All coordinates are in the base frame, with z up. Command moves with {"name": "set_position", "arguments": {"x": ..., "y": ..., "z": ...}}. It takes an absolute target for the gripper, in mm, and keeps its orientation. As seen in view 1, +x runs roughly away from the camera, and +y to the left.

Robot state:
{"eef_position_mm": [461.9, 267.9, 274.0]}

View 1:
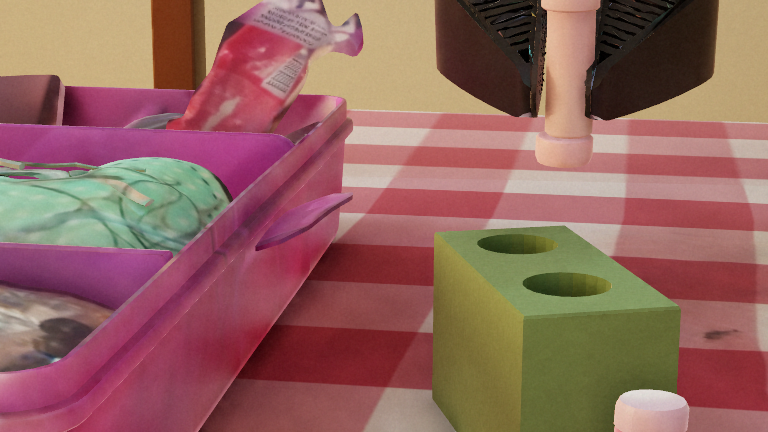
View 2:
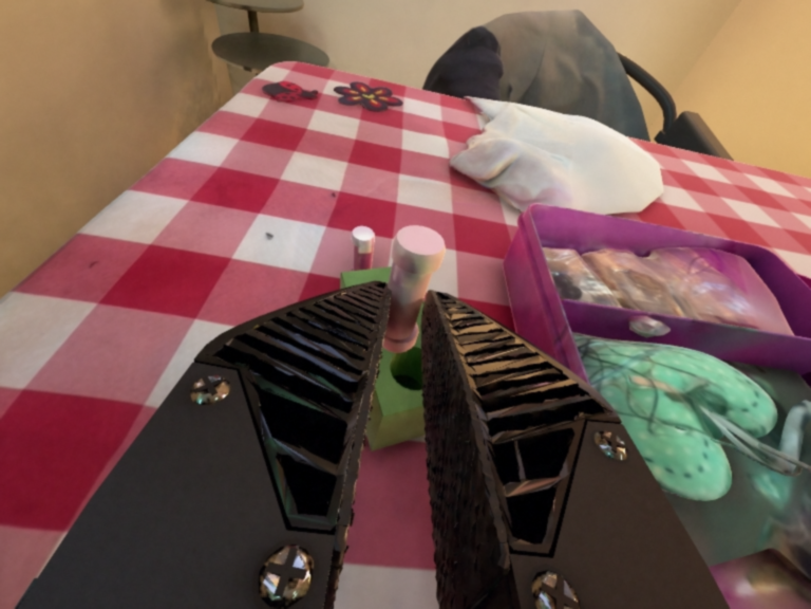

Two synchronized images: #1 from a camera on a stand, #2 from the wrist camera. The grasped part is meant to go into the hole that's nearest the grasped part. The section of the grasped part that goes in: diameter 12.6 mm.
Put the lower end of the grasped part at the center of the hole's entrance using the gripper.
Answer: {"name": "set_position", "arguments": {"x": 462.0, "y": 277.5, "z": 255.0}}

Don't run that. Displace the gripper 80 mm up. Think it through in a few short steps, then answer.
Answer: Now at [461.9, 267.9, 274.0]
Move by [0.0, 0.0, 80.0]
x: 461.9 + 0.0 = 461.9
y: 267.9 + 0.0 = 267.9
z: 274.0 + 80.0 = 354.0
So: {"name": "set_position", "arguments": {"x": 461.9, "y": 267.9, "z": 354.0}}
